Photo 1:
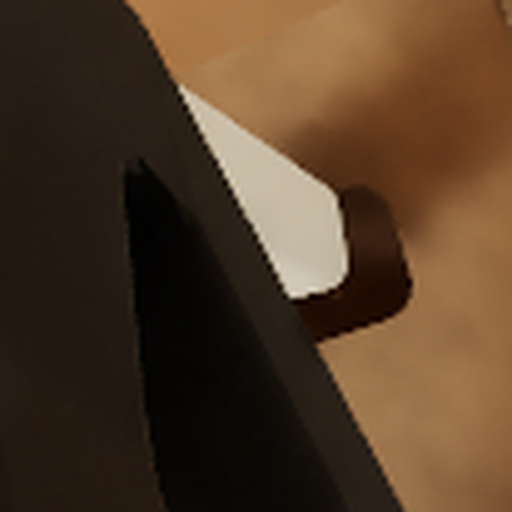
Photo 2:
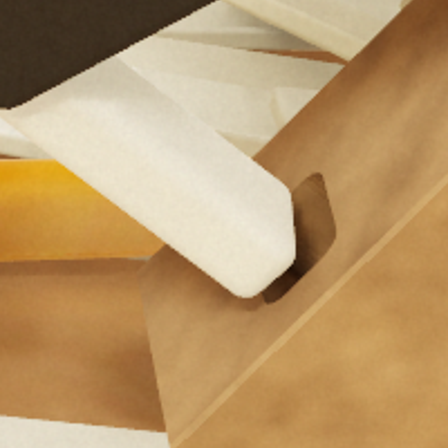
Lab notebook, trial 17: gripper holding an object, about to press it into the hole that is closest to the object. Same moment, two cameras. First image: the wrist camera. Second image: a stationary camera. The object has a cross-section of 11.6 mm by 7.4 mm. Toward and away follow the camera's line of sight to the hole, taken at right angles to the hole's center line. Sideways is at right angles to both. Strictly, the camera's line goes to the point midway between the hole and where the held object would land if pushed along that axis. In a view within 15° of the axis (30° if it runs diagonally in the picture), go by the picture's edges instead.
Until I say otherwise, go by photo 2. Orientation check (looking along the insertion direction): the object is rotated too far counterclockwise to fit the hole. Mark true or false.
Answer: False
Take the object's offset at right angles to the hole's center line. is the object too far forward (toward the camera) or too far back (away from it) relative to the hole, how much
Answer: too far forward, 1 mm
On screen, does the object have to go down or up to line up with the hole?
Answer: Up
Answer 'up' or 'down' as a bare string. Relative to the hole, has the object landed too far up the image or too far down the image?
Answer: down
